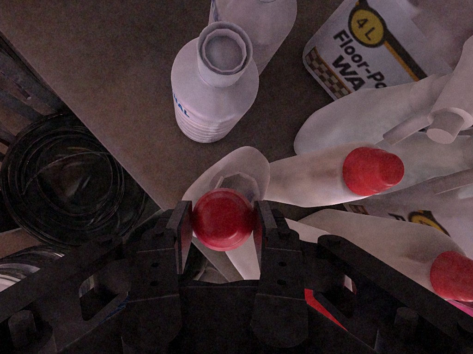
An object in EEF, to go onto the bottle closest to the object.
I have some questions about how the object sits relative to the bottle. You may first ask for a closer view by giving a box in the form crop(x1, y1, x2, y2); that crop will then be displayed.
crop(160, 120, 320, 280)
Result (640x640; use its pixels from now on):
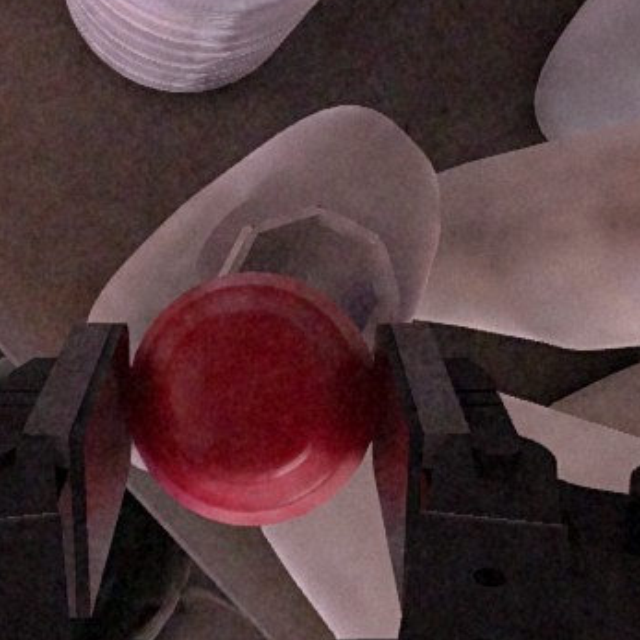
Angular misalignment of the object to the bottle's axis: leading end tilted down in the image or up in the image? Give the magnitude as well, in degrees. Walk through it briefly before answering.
Leading end at (253, 397)
20 mm back along its center line: (248, 396)
If it were straight, that would be at (274, 415)
The difference has a component of 19.4 px up in the image
At about 8.15 px/mm, that's 19.4 / 8.15 = 2.4 mm
Its back end leans asin(2.4 / 20) = 7° that way, so its leading end points down in the image
=> 7° down
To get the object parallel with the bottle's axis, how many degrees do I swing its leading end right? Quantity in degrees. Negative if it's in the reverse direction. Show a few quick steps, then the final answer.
Leading end at (253, 397)
20 mm back along its center line: (248, 396)
If it were straight, that would be at (274, 415)
The difference has a component of 25.8 px left
At about 8.05 px/mm, that's 25.8 / 8.05 = 3.2 mm
Its back end leans asin(3.2 / 20) = 9° that way, so its leading end points right
=> -9
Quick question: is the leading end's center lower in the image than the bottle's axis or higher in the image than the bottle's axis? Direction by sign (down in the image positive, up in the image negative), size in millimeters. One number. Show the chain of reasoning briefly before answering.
Leading end at (253, 397), bottle at (311, 297)
Gap along the axis ≈ 13.2 mm
Pushed straight on, it lands at (241, 386)
Its miss has a component of 88.9 px down in the image
Scale that way ≈ 6.6 px/mm
Offset = 88.9 / 6.6 = 13.5 mm
=> 13.5
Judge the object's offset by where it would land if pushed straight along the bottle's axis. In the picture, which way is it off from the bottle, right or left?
left
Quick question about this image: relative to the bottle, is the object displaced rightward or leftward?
It's displaced leftward.
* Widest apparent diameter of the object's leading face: 253 px
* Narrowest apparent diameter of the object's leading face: 248 px
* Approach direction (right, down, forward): [-0.17, 0.02, 0.98]
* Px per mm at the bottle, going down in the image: 6.6
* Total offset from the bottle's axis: 17.2 mm
